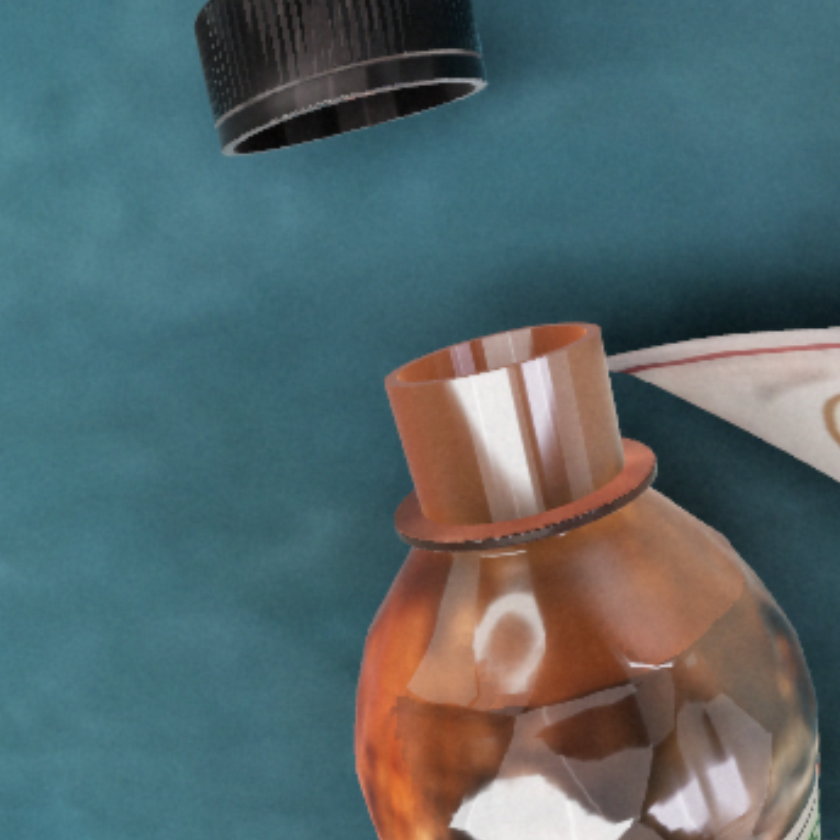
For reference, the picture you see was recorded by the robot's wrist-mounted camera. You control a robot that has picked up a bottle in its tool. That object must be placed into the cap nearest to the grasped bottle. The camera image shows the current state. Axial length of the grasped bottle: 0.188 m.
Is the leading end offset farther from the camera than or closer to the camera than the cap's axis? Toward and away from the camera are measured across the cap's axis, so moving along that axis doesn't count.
Closer
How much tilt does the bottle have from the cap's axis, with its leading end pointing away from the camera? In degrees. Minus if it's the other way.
0
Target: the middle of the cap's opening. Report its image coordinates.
[354, 115]
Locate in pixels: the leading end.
[490, 350]
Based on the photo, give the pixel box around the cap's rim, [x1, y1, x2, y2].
[233, 82, 476, 152]
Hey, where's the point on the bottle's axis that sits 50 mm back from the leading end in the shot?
[578, 703]
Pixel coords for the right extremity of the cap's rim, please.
[477, 87]
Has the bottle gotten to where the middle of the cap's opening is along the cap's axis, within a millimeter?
No
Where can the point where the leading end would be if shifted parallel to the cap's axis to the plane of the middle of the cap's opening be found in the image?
[435, 91]
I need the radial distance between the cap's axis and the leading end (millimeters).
10.0 mm
